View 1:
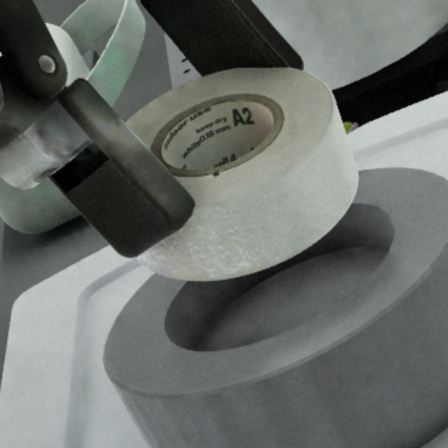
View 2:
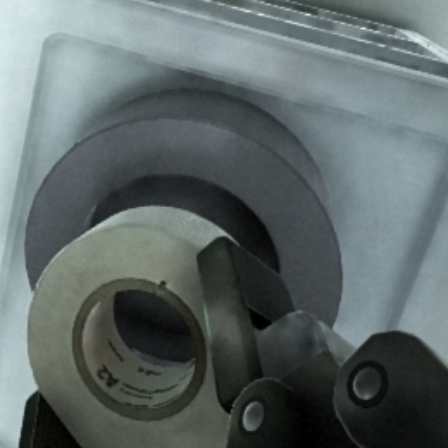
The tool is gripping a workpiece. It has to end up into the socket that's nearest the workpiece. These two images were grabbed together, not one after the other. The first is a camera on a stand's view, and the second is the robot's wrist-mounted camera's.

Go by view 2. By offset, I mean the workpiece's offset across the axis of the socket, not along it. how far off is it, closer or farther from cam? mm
farther, 1 mm

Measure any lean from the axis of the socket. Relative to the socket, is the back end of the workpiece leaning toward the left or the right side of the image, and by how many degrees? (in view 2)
Toward the left side, 8.0 degrees

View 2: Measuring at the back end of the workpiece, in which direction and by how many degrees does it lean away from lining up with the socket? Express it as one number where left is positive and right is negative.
+8.0°

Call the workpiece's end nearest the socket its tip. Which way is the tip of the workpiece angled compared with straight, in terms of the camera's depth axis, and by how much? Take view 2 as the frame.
Away from the camera, 10.1°

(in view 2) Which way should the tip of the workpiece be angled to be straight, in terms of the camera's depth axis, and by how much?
Toward the camera, 10.1°
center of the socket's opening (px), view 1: (278, 274)
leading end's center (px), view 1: (243, 205)
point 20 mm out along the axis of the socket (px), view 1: (241, 202)
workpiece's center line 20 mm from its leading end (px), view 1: (216, 134)
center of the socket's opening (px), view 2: (175, 271)
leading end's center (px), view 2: (161, 314)
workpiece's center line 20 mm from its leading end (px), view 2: (137, 349)
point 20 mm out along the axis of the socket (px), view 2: (161, 313)
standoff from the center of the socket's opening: 19 mm
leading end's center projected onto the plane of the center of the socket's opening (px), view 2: (174, 274)
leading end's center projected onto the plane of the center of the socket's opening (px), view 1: (278, 273)

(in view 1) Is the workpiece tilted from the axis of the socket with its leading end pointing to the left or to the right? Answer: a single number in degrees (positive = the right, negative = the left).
-5.9
